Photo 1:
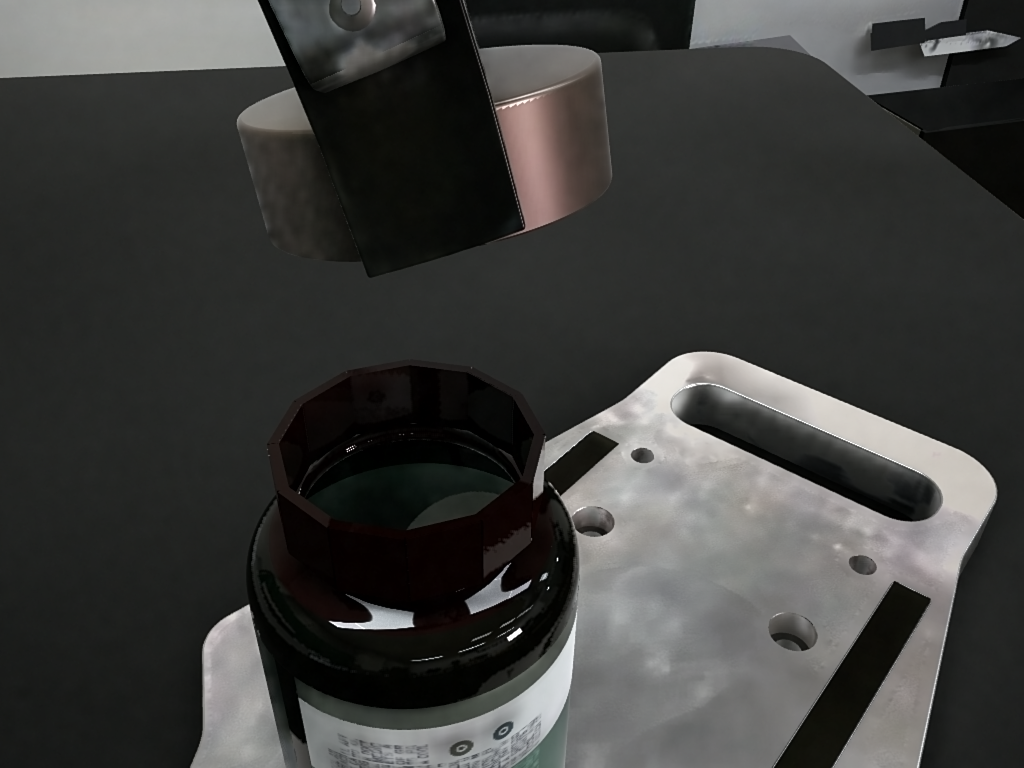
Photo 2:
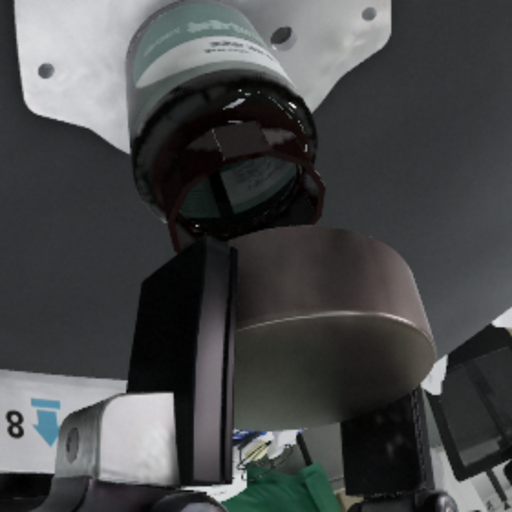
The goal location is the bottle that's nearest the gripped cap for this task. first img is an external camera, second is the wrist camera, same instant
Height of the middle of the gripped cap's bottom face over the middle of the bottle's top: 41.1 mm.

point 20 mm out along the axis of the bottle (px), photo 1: [400, 344]
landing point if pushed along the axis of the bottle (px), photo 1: [447, 404]

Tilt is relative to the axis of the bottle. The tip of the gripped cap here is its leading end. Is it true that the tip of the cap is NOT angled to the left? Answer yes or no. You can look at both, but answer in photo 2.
yes
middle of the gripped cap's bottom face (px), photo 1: [440, 198]
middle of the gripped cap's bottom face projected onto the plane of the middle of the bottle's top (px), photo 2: [242, 189]
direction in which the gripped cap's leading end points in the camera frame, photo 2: [-0.18, -0.81, 0.56]
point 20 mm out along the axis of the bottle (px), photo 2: [269, 270]
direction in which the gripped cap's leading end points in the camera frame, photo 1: [0.15, 0.88, 0.45]
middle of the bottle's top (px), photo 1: [407, 438]

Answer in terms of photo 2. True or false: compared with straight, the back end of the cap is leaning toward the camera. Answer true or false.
true

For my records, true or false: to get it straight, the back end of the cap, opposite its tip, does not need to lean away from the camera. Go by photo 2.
False

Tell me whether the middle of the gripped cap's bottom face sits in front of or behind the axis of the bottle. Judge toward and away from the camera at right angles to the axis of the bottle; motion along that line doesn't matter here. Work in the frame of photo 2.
in front
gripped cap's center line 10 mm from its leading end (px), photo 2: [297, 353]
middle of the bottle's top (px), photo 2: [249, 218]
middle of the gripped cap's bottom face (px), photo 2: [291, 312]
